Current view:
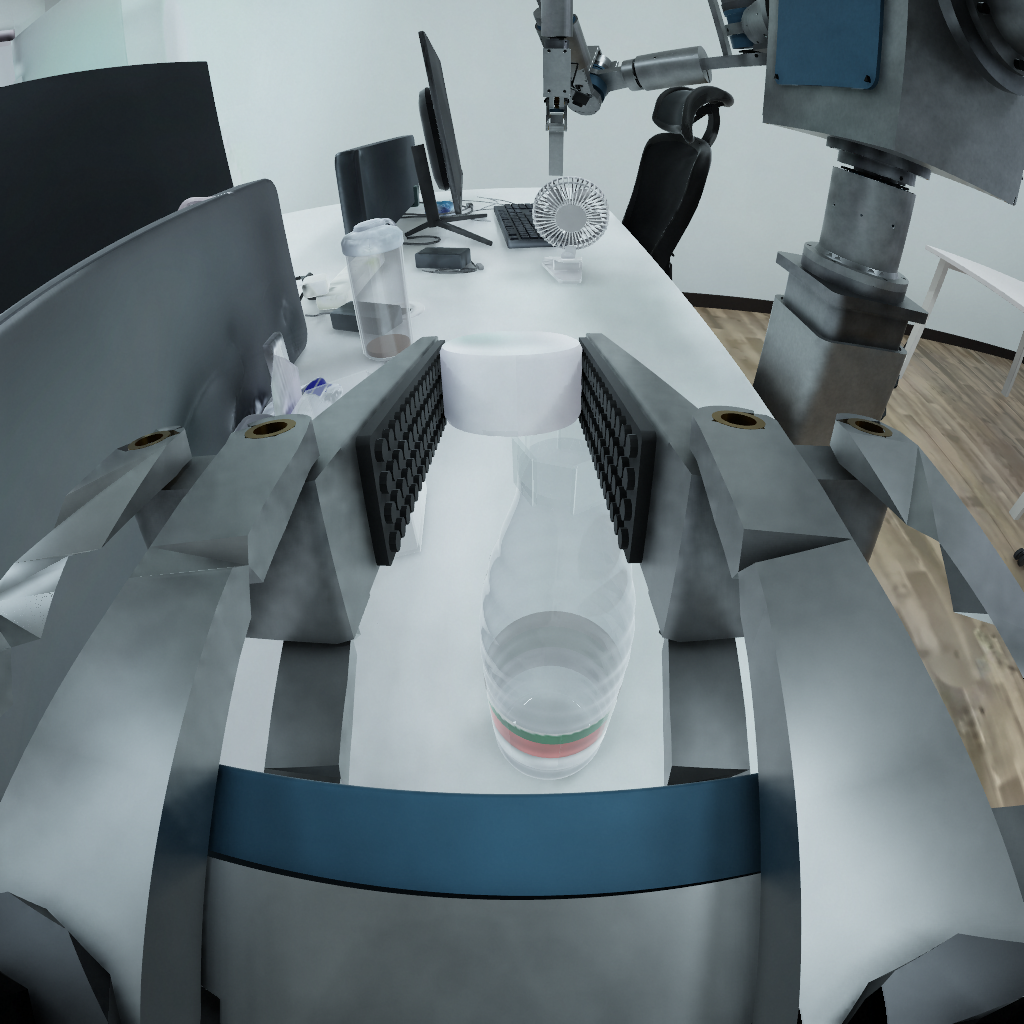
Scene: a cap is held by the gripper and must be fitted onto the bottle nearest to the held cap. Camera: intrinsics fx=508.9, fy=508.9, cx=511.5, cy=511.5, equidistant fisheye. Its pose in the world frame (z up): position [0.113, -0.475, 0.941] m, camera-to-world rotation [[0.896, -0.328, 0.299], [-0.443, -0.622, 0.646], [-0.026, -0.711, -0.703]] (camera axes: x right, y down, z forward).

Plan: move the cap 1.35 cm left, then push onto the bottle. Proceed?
Not yet. That move goes the wrong way. Swing the cap's top 16 degrees closer to the camera, pivoting on its leading end. Shift the cap 1.35 cm right. Then guide it straight on.
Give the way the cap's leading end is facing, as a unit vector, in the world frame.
[-0.12, -0.25, -0.96]
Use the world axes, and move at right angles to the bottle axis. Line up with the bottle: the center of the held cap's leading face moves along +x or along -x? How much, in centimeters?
+x, 1.23 cm
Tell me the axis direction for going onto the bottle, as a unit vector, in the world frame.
[0.00, 0.00, -1.00]
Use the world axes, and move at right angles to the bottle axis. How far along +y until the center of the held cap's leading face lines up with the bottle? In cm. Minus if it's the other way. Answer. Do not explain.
-0.57
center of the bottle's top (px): (566, 433)
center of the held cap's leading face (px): (512, 416)
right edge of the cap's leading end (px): (579, 416)
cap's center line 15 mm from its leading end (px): (511, 356)
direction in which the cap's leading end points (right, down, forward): [0.02, 0.88, 0.48]
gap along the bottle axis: 0.58 cm
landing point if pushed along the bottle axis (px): (513, 435)
